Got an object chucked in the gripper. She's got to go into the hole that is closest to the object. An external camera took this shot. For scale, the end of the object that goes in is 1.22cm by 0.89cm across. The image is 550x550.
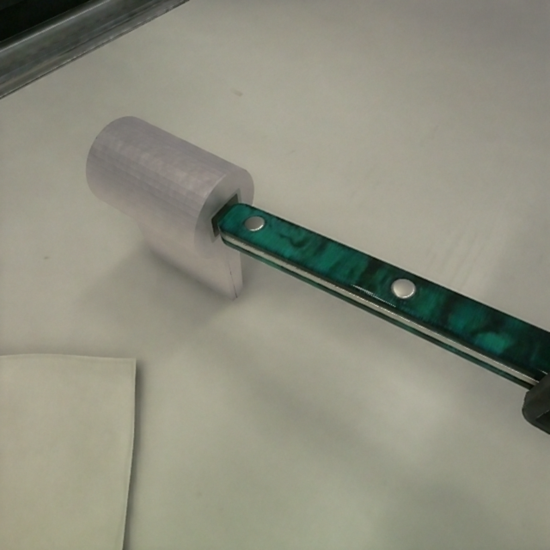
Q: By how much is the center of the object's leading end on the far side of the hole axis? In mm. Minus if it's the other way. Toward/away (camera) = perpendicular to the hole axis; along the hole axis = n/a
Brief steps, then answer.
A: Leading end at [225, 219], hole at [225, 215]
Gap along the axis ≈ 1.1 mm
Pushed straight in, it lands at [222, 218]
Its miss has a component of 2.0 px closer to the camera
Scale that way ≈ 1.53 px/mm
Offset = 2.0 / 1.53 = 1.3 mm
=> -1.3

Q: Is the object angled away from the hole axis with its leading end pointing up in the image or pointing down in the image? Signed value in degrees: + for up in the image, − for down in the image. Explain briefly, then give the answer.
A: Leading end at [225, 219]
50 mm back along its center line: [373, 286]
If it were straight, that would be at [371, 297]
The difference has a component of 10.6 px up in the image
At about 3.77 px/mm, that's 10.6 / 3.77 = 2.8 mm
Its tail end leans asin(2.8 / 50) = 3° that way, so its leading end points down in the image
=> -3

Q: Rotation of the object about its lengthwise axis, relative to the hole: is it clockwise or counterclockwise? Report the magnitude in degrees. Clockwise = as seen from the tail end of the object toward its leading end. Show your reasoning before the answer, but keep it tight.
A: Across its leading end, its midline runs from [215, 229] to [234, 209]
Matched to the hole, that would run from [215, 230] to [234, 209]
So it's rolled about 1° clockwise
=> 1 deg clockwise

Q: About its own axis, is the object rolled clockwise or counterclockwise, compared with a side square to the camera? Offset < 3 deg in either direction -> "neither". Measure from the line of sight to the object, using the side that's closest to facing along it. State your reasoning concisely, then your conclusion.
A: Across its leading end, its midline runs from [215, 229] to [234, 209]
Square to the camera, that would run from [218, 234] to [231, 205]
So it's rolled about 34° clockwise
=> clockwise

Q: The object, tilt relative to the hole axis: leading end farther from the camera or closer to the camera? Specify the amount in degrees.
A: 5 deg farther

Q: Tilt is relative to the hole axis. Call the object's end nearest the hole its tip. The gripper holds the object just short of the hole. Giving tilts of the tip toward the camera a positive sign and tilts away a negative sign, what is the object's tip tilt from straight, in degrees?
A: -5°
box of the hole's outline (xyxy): [210, 191, 239, 239]
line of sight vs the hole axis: 62 deg
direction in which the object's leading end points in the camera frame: [-0.82, -0.40, 0.41]
